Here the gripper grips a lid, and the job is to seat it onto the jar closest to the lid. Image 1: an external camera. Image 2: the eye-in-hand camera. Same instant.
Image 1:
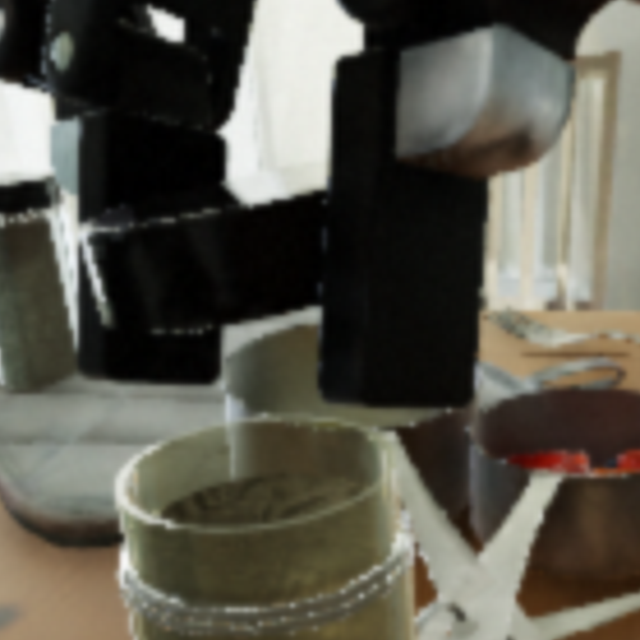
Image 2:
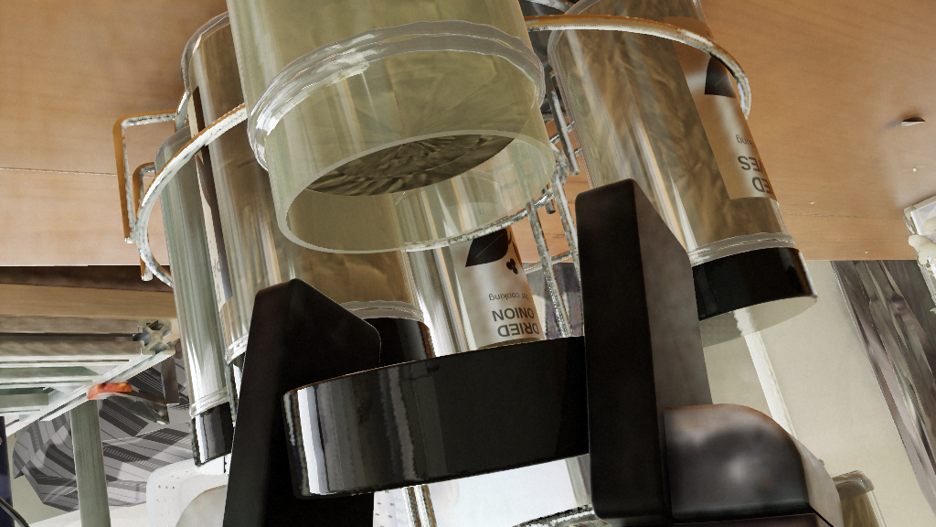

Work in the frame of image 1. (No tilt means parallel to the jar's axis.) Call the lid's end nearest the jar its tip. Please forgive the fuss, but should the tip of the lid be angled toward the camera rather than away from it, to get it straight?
No

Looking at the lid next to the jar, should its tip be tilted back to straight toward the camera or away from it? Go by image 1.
Its tip should be tilted back away from the camera.

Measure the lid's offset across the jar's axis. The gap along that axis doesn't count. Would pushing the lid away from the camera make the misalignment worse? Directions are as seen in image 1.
Yes

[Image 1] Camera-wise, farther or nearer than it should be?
Farther

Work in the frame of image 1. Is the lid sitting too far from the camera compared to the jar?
Yes

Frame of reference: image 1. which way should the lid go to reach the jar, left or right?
left

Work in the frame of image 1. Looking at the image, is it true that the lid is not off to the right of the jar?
No

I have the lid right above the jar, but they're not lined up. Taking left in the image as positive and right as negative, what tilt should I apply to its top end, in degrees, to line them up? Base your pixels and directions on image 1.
-7°

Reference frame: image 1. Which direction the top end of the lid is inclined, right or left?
It is inclined to the left.
